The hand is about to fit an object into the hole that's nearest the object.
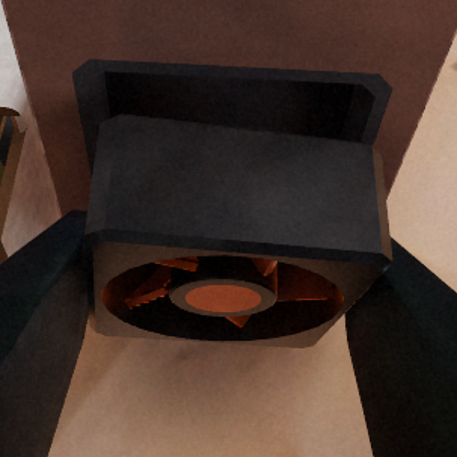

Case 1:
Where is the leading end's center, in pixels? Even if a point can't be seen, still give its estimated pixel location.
(226, 194)

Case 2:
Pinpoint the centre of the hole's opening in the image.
(228, 169)

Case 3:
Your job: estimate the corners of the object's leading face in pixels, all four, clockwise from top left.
(100, 106), (387, 140), (311, 255), (101, 236)

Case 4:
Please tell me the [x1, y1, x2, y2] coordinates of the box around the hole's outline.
[86, 70, 379, 240]

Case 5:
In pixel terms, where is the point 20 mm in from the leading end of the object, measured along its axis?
(223, 305)

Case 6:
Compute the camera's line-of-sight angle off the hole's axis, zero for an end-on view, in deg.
51 degrees

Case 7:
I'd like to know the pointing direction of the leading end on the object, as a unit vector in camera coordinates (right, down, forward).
[0.00, -0.88, 0.48]

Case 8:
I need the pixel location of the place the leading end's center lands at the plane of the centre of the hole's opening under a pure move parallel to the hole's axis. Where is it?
(226, 171)

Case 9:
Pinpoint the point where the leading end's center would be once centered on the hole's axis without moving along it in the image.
(227, 192)

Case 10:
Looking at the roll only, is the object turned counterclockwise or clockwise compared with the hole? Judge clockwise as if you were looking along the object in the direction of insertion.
Clockwise

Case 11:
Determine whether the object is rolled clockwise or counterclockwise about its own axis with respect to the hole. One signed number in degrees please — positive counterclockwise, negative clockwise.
-6

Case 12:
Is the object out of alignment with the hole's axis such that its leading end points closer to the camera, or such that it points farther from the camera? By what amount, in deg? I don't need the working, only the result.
Closer, 7 degrees

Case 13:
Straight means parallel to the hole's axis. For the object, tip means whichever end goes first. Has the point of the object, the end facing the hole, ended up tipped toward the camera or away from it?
Toward the camera

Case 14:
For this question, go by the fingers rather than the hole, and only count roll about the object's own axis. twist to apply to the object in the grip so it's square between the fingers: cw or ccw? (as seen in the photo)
ccw

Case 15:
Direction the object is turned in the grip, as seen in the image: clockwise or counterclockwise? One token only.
clockwise

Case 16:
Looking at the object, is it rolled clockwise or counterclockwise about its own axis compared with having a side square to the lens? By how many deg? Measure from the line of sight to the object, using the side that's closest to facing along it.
Clockwise, 8 degrees

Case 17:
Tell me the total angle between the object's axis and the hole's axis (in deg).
7 degrees
